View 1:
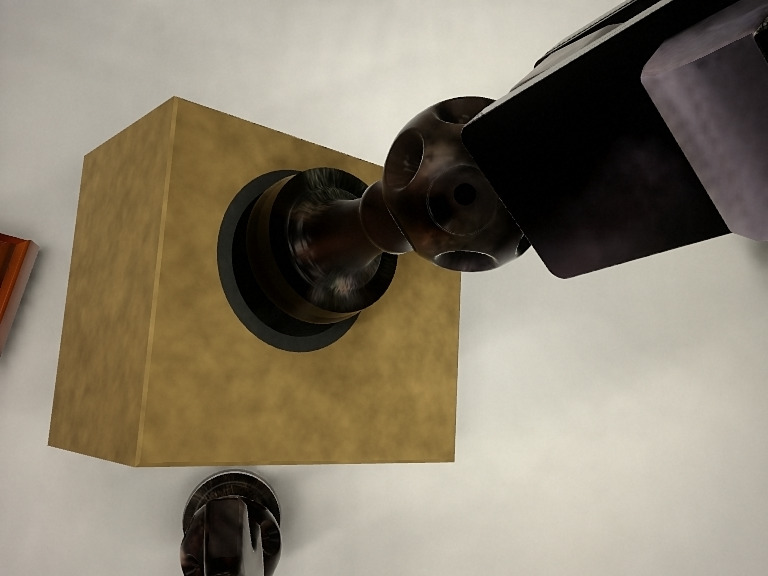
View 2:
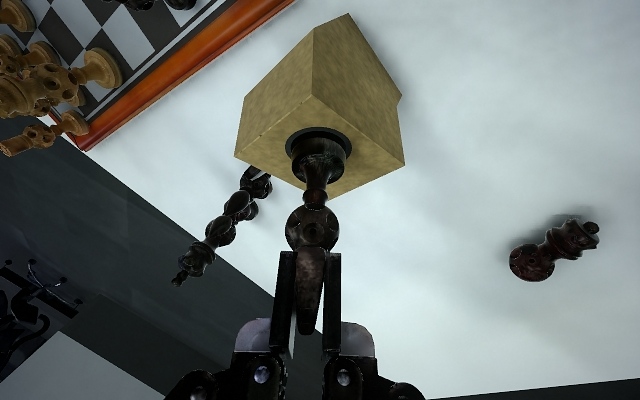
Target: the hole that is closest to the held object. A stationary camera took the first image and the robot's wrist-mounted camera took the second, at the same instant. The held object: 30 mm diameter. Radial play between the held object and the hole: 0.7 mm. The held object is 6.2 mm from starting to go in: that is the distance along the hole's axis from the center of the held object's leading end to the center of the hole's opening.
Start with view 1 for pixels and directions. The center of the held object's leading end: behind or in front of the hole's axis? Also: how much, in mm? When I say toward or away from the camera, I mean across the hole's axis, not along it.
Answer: in front, 0.5 mm
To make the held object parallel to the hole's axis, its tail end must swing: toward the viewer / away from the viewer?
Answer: away
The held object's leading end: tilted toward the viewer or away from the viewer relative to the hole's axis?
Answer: away
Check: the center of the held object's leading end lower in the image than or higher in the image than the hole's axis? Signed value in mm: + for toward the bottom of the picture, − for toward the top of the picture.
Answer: -1.4
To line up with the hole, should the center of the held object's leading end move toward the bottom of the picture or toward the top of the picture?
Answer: down
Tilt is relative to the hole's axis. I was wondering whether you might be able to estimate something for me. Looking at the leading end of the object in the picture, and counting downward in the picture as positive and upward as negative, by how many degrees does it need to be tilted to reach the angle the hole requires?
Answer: -7°
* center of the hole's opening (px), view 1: (300, 260)
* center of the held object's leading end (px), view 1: (314, 250)
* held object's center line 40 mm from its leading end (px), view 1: (441, 189)
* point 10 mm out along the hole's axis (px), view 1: (329, 254)
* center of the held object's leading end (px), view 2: (318, 156)
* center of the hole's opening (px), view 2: (318, 149)
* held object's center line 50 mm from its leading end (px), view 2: (314, 236)
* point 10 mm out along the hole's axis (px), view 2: (318, 164)
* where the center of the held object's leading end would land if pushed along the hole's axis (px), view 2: (318, 147)
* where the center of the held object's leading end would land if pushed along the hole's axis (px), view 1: (296, 254)
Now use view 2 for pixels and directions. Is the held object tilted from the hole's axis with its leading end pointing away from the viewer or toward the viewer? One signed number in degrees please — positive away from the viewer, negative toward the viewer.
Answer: 8
